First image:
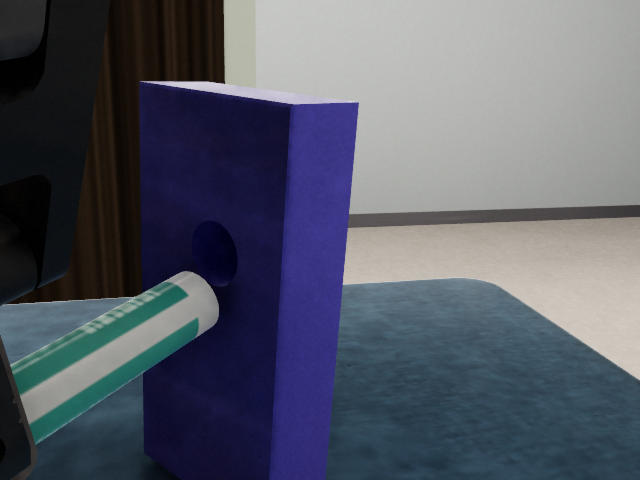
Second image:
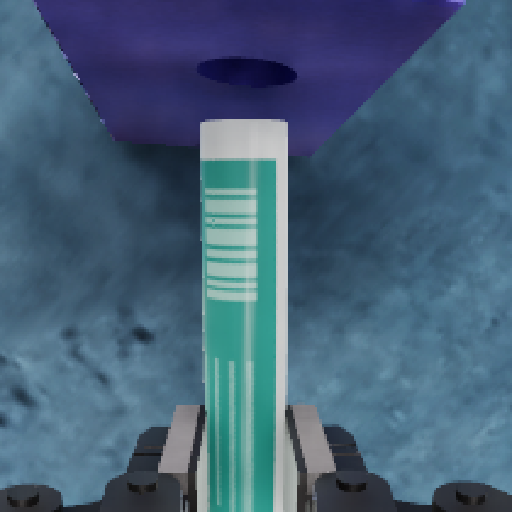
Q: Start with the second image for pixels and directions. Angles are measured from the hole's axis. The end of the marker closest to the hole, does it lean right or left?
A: It leans left.

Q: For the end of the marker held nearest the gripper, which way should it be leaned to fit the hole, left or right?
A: left

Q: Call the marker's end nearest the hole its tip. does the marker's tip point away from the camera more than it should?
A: no

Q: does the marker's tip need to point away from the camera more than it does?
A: yes

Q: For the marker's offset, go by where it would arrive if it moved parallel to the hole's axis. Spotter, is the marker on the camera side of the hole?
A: No

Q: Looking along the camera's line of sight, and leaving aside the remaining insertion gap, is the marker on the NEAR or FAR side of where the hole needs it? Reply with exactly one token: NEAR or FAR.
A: FAR
